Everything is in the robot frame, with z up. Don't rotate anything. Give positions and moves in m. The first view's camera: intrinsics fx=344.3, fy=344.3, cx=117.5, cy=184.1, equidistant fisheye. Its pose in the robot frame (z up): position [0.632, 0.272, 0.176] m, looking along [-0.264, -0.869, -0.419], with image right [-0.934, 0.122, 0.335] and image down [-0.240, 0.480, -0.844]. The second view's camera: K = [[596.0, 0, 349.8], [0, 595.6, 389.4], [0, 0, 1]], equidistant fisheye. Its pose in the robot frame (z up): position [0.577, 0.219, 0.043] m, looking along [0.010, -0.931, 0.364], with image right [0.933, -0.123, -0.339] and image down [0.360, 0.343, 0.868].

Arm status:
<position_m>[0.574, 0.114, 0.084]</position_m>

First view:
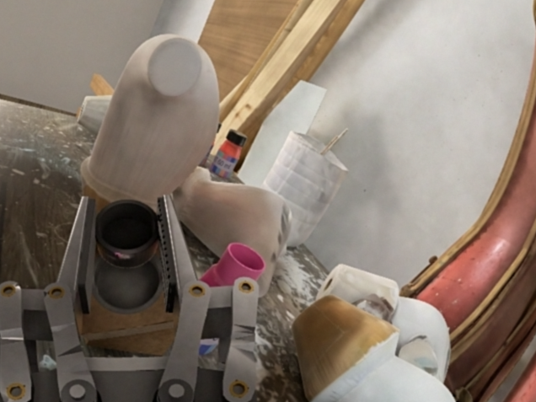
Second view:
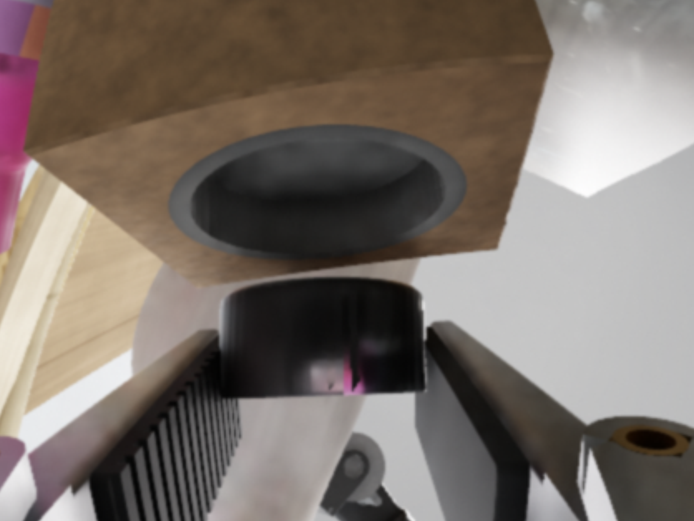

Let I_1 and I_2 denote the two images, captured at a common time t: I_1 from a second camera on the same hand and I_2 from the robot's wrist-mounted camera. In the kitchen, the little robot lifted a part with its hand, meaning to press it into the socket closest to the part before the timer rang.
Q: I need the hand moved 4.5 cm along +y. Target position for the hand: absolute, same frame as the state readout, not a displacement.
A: [0.574, 0.159, 0.084]
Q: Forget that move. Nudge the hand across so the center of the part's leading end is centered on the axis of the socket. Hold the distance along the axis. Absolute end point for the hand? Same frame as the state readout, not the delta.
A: [0.574, 0.130, 0.075]
